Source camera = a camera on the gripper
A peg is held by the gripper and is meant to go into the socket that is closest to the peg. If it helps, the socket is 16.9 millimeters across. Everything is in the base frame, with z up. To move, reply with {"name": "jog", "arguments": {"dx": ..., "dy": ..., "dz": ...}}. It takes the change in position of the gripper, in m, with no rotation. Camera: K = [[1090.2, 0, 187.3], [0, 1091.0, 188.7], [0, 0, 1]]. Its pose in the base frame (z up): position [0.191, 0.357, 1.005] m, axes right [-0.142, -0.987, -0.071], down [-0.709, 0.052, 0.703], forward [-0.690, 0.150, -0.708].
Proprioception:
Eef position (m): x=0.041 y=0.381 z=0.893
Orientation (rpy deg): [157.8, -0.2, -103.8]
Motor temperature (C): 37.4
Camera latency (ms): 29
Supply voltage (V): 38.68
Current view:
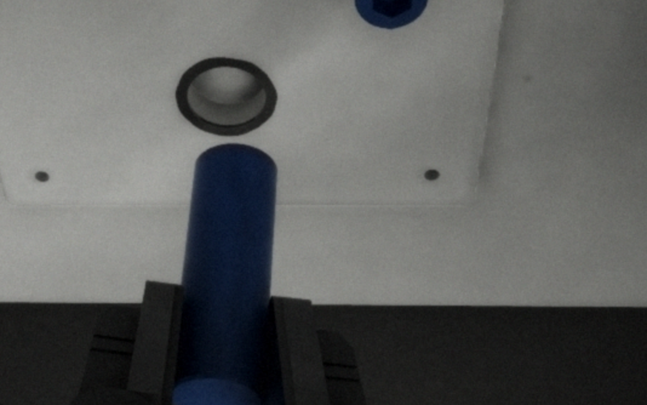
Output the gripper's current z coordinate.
0.893
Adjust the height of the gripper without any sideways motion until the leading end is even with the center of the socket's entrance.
{"name": "jog", "arguments": {"dx": 0.000, "dy": 0.000, "dz": -0.028}}
